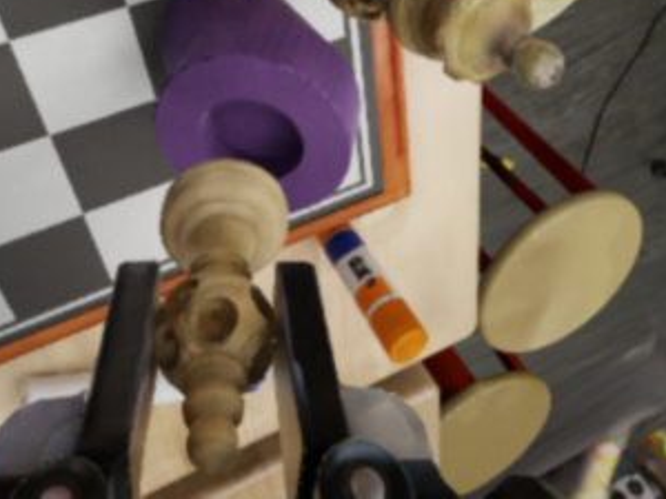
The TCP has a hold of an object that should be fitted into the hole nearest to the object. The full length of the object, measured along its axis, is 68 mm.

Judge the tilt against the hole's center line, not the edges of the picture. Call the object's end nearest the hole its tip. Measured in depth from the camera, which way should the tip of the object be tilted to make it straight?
Toward the camera
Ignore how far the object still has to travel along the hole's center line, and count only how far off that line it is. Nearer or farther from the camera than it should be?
nearer
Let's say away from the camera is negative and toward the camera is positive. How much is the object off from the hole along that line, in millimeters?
+11.1 mm
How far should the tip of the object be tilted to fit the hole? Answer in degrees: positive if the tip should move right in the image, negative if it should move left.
+9°
